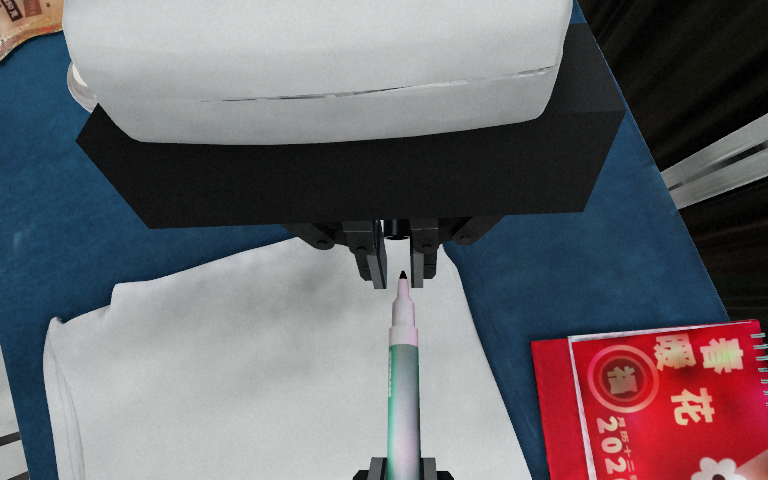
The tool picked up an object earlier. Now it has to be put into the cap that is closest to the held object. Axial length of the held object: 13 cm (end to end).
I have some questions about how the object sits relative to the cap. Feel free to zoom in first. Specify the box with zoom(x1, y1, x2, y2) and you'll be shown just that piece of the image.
zoom(360, 210, 470, 320)
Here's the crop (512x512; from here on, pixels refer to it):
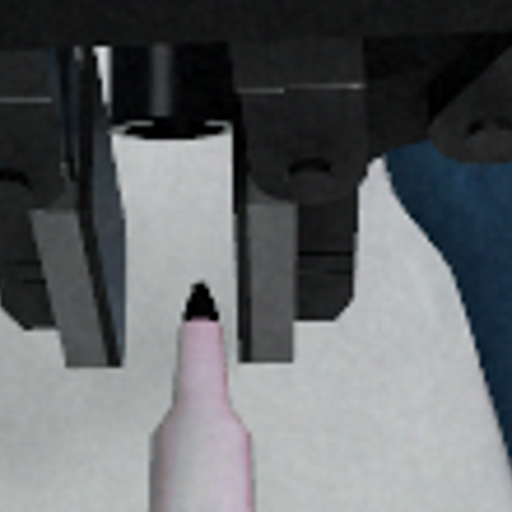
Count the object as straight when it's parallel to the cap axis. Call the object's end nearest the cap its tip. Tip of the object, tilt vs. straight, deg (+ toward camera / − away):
-23°
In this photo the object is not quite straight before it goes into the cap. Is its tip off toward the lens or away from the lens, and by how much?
Away from the lens, 23°
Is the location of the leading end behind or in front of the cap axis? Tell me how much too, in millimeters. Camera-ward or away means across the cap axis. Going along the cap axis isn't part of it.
Can't tell exactly from this view: probably between 7 mm in front and 7 mm behind. I'd look again from closer, or from another side.
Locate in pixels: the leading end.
(200, 284)
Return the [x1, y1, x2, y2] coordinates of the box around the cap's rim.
[123, 121, 225, 139]
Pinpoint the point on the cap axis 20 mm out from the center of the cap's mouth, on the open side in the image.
(178, 296)
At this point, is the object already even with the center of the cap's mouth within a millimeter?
No
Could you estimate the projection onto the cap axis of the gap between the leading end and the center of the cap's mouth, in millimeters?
19
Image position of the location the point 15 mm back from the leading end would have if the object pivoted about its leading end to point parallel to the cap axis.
(203, 412)
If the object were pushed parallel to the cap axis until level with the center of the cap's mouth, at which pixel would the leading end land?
(196, 126)
